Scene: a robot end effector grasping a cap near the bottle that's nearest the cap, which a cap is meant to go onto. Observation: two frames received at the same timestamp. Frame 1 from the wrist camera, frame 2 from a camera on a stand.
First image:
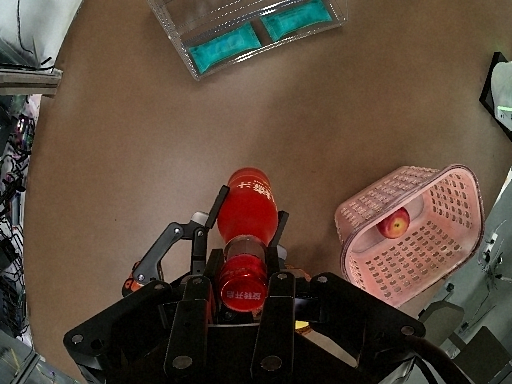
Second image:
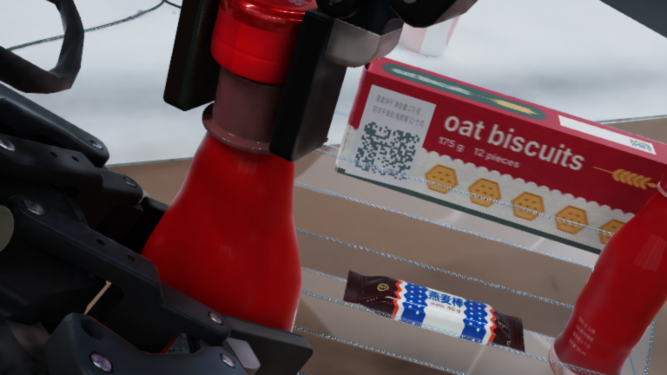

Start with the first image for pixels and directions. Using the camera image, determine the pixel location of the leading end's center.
[244, 274]

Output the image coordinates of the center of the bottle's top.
[245, 270]

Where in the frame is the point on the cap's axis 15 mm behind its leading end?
[243, 290]

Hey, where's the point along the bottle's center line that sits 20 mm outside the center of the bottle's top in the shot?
[244, 291]

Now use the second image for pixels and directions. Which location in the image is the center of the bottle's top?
[266, 67]

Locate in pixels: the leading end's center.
[262, 60]

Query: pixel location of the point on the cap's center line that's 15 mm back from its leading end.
[274, 7]

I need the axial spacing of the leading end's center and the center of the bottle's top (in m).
0.0022 m

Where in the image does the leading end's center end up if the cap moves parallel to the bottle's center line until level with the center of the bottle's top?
[260, 67]

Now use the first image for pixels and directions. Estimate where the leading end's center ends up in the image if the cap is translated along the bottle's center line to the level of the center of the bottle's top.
[244, 272]

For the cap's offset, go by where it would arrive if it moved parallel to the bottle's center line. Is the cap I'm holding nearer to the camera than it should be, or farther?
It's farther than it should be.

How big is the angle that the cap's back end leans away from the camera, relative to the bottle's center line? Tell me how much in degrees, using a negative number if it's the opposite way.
0

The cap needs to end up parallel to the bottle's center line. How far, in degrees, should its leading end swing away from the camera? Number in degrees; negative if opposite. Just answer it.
0

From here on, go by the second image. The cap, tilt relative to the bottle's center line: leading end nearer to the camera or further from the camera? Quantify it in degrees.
0°
